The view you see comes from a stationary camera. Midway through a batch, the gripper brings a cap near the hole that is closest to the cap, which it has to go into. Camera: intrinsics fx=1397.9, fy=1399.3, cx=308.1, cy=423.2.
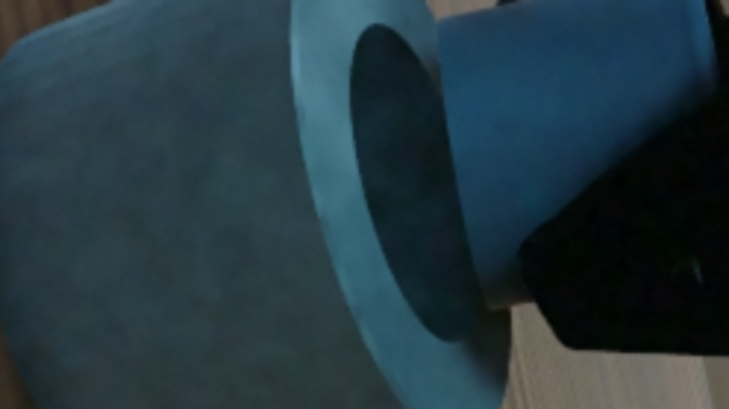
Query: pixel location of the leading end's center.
(467, 166)

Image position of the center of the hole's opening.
(420, 184)

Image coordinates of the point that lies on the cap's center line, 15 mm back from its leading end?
(604, 139)

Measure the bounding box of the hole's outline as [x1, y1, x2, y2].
[349, 24, 479, 342]

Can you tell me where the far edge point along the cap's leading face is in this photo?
(477, 161)

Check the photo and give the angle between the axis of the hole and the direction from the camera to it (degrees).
72°

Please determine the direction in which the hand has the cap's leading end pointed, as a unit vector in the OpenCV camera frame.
[-0.96, 0.15, 0.22]

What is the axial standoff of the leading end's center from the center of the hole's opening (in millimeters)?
6.3 mm

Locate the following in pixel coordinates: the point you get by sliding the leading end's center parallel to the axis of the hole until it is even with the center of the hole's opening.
(414, 180)

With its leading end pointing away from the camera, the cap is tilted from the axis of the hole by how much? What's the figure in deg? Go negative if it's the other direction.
-12

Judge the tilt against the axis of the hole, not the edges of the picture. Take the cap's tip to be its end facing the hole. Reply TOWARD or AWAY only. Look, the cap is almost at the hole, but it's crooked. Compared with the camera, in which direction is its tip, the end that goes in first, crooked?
TOWARD

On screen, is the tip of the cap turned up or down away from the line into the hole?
up

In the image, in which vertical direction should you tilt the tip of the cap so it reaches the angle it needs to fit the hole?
Down

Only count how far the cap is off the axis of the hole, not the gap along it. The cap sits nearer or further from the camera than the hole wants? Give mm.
Nearer, 1.7 mm.
